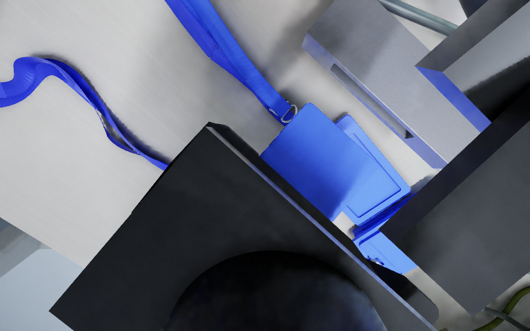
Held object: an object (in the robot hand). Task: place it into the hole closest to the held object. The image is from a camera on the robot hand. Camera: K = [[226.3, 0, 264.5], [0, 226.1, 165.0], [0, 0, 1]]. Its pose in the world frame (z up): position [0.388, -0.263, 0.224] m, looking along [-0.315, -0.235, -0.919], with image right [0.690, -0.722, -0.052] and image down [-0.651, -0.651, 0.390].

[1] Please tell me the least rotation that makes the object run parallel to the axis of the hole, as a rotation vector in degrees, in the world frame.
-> [0, 0, 0]
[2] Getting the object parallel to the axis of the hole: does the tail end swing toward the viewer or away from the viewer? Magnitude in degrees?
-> away, 0.2°
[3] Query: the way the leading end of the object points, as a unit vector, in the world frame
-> [0.94, 0.00, -0.35]
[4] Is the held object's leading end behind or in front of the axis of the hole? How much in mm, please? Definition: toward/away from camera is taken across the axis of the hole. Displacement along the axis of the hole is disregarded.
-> behind, 2 mm
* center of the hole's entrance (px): x=371, y=102
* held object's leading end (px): x=344, y=133
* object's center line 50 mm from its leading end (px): x=297, y=186
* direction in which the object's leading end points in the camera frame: [0.66, -0.75, 0.02]
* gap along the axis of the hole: 28 mm
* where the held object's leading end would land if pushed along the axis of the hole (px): x=371, y=103
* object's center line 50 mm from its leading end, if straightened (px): x=297, y=186
